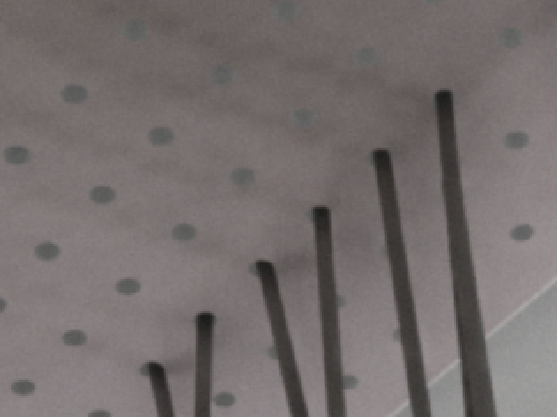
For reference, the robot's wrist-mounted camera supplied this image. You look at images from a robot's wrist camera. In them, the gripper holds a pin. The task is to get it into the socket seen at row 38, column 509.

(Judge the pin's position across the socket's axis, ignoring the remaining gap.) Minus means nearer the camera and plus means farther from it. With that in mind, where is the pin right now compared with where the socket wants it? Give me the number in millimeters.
-1.8 mm
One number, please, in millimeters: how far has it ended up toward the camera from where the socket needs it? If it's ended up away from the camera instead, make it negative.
+1.8 mm
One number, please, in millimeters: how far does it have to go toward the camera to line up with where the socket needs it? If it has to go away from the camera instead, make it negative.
-1.8 mm
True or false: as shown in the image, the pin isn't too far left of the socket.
False
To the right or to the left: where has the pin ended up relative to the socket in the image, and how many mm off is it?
To the left, 7.5 mm
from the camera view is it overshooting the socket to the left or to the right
to the left
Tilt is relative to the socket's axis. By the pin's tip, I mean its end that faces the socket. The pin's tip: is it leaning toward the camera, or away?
away
